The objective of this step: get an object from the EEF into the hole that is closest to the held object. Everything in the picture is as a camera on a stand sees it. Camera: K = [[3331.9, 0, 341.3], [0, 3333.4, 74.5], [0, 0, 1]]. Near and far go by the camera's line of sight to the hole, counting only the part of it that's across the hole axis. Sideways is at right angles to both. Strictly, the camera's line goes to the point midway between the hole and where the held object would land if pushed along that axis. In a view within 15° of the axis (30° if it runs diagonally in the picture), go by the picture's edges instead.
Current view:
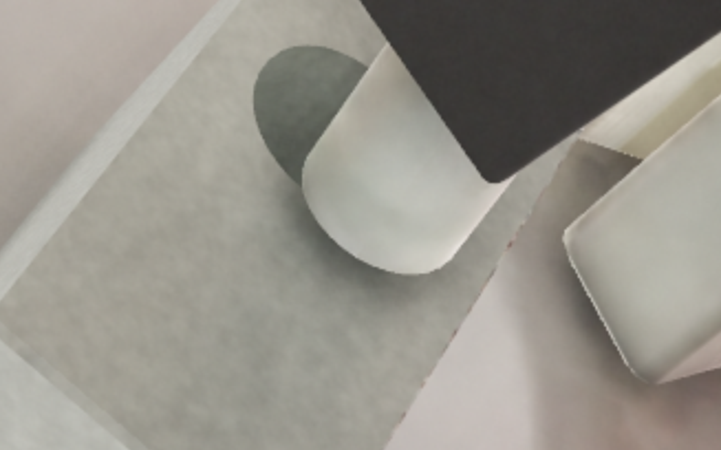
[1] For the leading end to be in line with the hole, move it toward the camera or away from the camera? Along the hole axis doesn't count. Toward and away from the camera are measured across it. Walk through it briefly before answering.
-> Leading end at (373, 215), hole at (338, 128)
Gap along the axis ≈ 1.0 mm
Pushed straight in, it lands at (367, 220)
Its miss has a component of 43.6 px toward the camera
Scale that way ≈ 7.88 px/mm
Offset = 43.6 / 7.88 = 5.5 mm
Final answer: away
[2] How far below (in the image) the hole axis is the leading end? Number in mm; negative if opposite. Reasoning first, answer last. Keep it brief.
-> Leading end at (373, 215), hole at (338, 128)
Gap along the axis ≈ 1.0 mm
Pushed straight in, it lands at (367, 220)
Its miss has a component of 86.1 px down in the image
Scale that way ≈ 11.59 px/mm
Offset = 86.1 / 11.59 = 7.4 mm
Final answer: 7.4
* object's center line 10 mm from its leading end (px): (426, 143)
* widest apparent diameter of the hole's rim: 197 px
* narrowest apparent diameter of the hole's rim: 134 px
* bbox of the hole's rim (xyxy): [253, 45, 421, 214]
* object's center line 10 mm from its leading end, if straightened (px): (437, 155)
